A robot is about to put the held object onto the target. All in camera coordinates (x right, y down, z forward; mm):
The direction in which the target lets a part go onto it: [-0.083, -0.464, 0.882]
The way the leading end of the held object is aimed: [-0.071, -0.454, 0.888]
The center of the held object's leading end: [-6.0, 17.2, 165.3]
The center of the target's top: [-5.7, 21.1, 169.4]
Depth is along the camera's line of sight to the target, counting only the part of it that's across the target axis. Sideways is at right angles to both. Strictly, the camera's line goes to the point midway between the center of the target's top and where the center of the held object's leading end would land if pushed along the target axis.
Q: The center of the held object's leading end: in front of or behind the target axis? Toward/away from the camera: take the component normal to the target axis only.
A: in front
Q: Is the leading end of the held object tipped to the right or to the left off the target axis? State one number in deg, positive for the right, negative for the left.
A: +0.7
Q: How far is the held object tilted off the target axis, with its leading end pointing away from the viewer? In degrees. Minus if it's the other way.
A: +0.7
